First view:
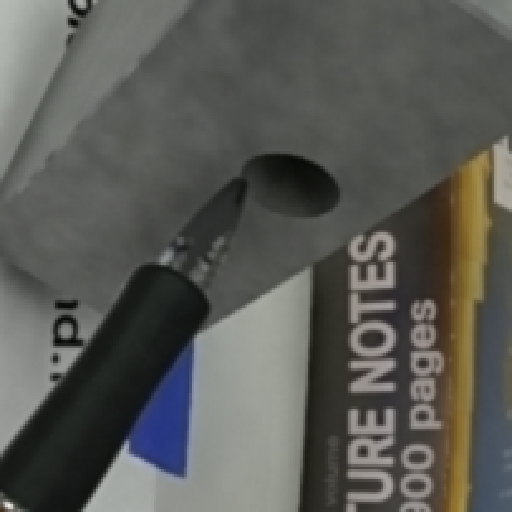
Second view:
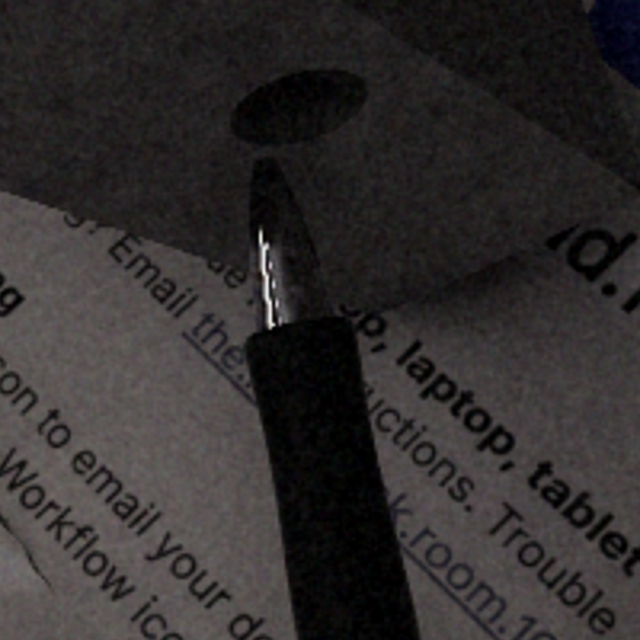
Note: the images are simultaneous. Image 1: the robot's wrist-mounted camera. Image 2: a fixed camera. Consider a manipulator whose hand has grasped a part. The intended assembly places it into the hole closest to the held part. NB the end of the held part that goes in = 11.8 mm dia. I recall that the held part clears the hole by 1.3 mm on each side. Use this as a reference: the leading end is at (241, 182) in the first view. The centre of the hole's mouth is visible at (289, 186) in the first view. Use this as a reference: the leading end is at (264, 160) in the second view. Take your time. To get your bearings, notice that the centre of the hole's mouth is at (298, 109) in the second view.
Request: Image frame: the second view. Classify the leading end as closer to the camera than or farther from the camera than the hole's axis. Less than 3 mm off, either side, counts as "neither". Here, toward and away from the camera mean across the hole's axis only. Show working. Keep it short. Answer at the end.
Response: The second view: leading end at (264, 160), hole at (298, 109)
The first view: leading end at (241, 182), hole at (289, 186)
Let g be the gap along the axis, d the offset away from the second view's camera, and s the offset to the right in the second view
s ≈ -4.7 mm
In the second view it looks 4.1 mm out along the axis: 0.88 g + 0.48 d + 0.01 s = 4.1
In the first view it looks -6.5 mm across the axis (right is positive): -0.79 d + 0.61 s = -6.5
Solving: g = 2.2 mm, d = 4.6 mm
Answer: farther

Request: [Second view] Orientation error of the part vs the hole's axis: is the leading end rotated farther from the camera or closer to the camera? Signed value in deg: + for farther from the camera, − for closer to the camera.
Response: -13

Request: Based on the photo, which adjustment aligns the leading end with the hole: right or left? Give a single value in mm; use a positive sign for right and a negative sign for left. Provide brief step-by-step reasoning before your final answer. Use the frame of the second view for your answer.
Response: Leading end at (264, 160), hole at (298, 109)
Gap along the axis ≈ 2.3 mm
Pushed straight in, it lands at (259, 142)
Its miss has a component of 46.1 px left
Scale that way ≈ 9.79 px/mm
Offset = 46.1 / 9.79 = 4.7 mm
Answer: 4.7
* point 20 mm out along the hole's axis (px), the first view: (251, 309)
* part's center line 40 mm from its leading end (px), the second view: (338, 539)
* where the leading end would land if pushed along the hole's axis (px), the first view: (245, 169)
